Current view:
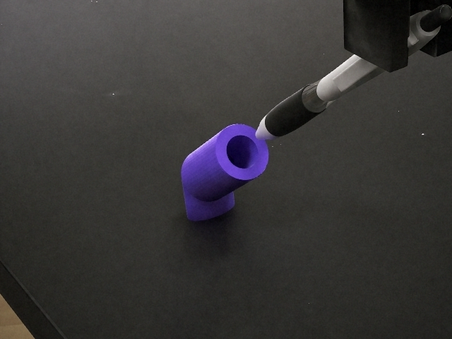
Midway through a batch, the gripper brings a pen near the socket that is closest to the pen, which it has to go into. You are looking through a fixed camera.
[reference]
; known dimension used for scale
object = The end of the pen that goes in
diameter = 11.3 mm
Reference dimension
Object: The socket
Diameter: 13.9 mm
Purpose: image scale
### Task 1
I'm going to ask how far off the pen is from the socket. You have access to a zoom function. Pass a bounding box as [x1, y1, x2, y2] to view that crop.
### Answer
[220, 90, 320, 190]
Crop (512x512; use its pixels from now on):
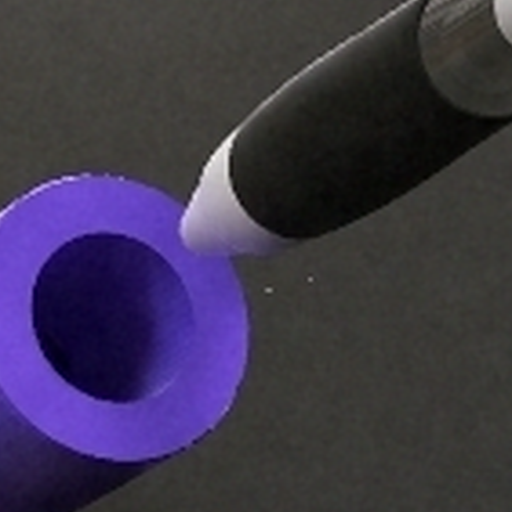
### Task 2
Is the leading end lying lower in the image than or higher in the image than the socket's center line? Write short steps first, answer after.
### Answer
Leading end at (202, 232), socket at (113, 317)
Gap along the axis ≈ 3.5 mm
Pushed straight in, it lands at (184, 244)
Its miss has a component of 81.5 px toward the top of the picture
Scale that way ≈ 12.09 px/mm
Offset = 81.5 / 12.09 = 6.7 mm
=> higher
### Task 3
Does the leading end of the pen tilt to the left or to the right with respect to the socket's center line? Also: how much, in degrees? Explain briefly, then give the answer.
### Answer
Leading end at (202, 232)
50 mm back along its center line: (466, 58)
If it were straight, that would be at (495, 36)
The difference has a component of 29.7 px to the left
At about 13.0 px/mm, that's 29.7 / 13.0 = 2.3 mm
Its back end leans asin(2.3 / 50) = 3° that way, so its leading end points to the right
=> 3° right
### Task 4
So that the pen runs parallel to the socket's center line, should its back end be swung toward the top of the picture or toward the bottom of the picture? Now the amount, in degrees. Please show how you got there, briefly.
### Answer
Leading end at (202, 232)
50 mm back along its center line: (466, 58)
If it were straight, that would be at (495, 36)
The difference has a component of 25.2 px toward the bottom of the picture
At about 13.55 px/mm, that's 25.2 / 13.55 = 1.9 mm
Its back end leans asin(1.9 / 50) = 2° that way, so its leading end points toward the top of the picture
=> 2° up
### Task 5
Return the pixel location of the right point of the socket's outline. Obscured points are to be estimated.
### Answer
(194, 326)
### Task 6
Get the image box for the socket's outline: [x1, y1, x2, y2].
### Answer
[31, 232, 194, 402]
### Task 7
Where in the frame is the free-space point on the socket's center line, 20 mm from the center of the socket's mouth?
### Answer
(218, 248)
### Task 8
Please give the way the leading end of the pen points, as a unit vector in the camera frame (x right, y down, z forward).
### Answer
[-0.33, 0.21, 0.92]
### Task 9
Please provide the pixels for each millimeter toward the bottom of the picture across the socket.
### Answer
12.2
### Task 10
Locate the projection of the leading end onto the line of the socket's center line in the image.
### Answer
(131, 305)
